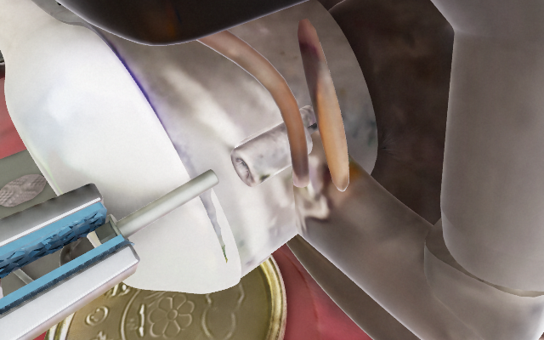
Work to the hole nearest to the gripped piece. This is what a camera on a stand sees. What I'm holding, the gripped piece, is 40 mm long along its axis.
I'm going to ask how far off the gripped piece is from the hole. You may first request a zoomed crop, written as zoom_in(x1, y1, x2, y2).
zoom_in(140, 110, 300, 270)
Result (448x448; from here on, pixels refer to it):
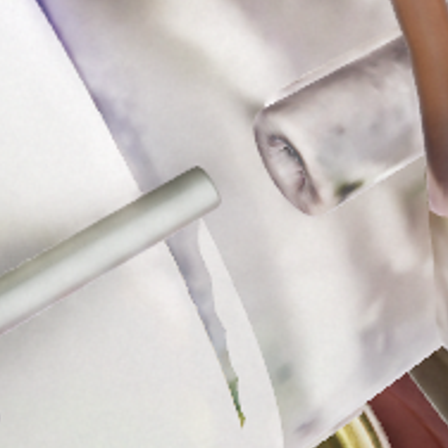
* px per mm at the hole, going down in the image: 8.3
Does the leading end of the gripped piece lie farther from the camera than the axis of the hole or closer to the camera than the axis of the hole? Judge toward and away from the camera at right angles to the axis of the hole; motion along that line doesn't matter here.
farther
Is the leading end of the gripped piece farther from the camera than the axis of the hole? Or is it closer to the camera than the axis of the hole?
farther
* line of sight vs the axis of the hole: 68 degrees
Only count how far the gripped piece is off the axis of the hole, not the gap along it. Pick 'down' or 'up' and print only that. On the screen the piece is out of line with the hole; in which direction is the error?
up
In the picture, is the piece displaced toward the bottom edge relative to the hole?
No
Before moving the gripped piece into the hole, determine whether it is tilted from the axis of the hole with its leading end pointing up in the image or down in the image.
up
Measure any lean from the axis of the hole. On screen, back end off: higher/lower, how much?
Lower, 2°
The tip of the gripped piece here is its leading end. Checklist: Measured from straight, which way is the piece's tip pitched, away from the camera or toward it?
The tip is pitched 6° toward the camera.
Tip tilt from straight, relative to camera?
6° toward the camera.
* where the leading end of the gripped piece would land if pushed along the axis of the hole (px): (258, 159)
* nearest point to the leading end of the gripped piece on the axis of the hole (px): (237, 192)
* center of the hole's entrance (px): (287, 165)
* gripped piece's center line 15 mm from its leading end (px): (101, 247)
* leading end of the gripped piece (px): (210, 184)
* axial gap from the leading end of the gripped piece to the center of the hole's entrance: 7.1 mm
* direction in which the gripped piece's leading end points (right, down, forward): [0.80, -0.49, 0.35]
